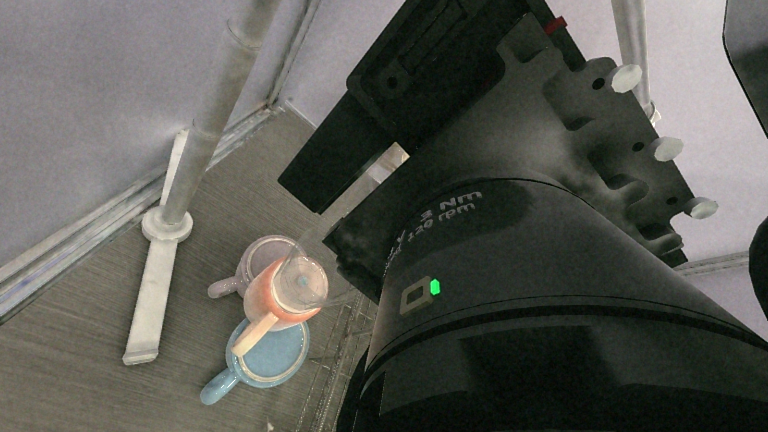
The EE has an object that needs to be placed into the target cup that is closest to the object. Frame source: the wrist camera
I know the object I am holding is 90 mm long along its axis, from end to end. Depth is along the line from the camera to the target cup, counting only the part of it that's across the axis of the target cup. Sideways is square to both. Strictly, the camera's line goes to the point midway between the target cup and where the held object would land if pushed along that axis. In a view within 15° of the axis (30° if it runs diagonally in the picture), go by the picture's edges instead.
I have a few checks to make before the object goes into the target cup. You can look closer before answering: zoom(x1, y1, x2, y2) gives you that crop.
zoom(240, 180, 380, 320)
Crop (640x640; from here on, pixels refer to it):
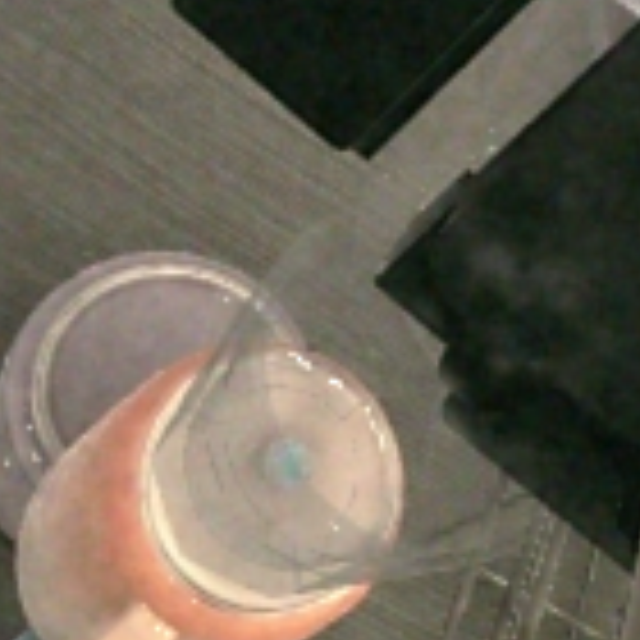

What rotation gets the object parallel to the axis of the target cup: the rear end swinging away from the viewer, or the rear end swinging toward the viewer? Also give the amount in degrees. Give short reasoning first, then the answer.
If it were straight, the object would be seen about 38° from end-on
It's seen about 37° from end-on
Its rear end leans 38 - 37 = 1° toward the viewer, so its leading end points away from the viewer
=> 1 deg away

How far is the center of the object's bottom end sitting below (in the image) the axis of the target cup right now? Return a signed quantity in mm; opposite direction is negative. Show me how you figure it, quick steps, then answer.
Leading end at [498, 288], target cup at [439, 368]
Gap along the axis ≈ 32.1 mm
Pushed straight in, it lands at [421, 339]
Its miss has a component of 34.2 px toward the top of the picture
Scale that way ≈ 4.57 px/mm
Offset = 34.2 / 4.57 = 7.5 mm
=> -7.5
